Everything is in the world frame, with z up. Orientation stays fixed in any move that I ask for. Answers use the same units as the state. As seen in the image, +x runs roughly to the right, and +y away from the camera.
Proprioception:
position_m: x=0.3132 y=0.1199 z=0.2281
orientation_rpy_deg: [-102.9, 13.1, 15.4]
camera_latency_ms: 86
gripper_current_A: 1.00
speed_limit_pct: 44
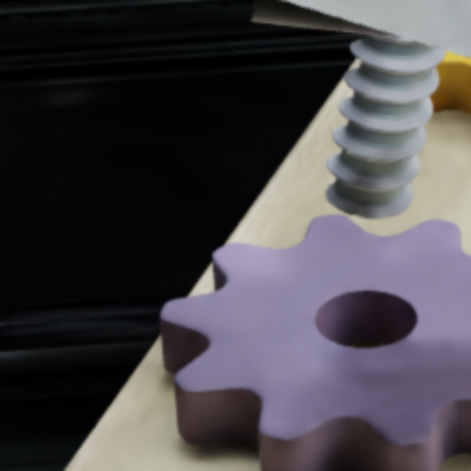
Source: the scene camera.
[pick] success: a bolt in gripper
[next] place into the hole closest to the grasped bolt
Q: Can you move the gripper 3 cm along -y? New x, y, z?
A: x=0.3132 y=0.0899 z=0.2281
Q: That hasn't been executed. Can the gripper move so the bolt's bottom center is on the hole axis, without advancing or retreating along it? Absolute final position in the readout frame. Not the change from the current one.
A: x=0.3127 y=0.1239 z=0.2281
